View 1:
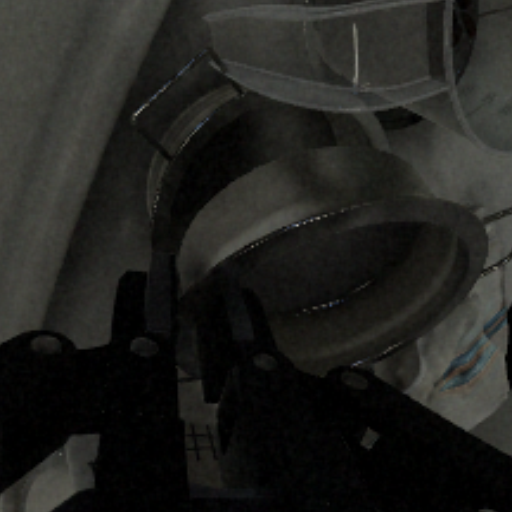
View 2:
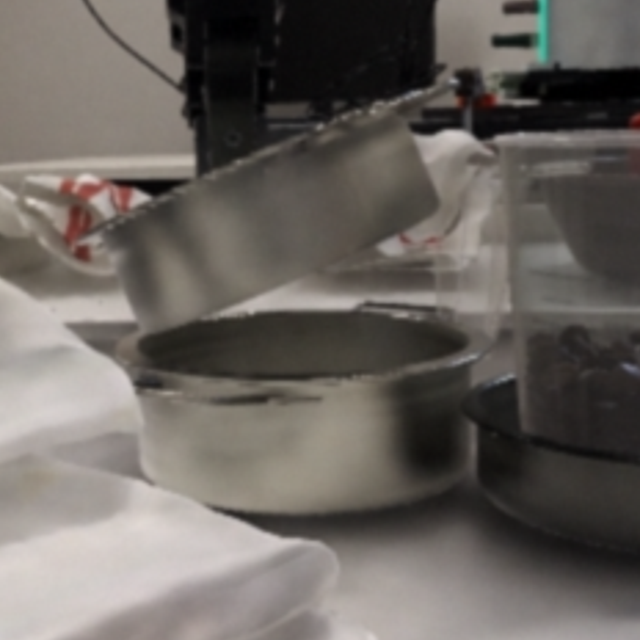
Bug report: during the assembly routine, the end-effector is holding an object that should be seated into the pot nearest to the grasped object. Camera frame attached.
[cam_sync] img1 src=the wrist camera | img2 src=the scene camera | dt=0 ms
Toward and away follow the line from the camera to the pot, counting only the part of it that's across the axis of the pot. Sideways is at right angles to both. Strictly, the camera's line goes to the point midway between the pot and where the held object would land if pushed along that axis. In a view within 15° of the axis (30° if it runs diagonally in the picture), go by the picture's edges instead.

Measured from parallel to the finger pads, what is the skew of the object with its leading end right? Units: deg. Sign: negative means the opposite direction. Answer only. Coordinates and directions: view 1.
-9
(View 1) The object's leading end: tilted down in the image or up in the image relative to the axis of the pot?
up
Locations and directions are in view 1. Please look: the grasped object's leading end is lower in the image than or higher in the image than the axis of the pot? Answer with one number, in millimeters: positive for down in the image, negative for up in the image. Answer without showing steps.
2
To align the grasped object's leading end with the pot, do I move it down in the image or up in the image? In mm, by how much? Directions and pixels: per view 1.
up, 2 mm
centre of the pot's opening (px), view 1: [287, 216]
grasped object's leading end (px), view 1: [308, 244]
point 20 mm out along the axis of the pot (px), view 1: [317, 242]
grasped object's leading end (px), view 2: [291, 272]
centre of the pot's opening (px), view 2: [301, 338]
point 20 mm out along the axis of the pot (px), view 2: [299, 262]
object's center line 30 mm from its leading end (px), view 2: [246, 167]
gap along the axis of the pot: 17 mm
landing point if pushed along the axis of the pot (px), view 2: [293, 337]
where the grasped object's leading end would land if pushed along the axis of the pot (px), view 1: [283, 221]
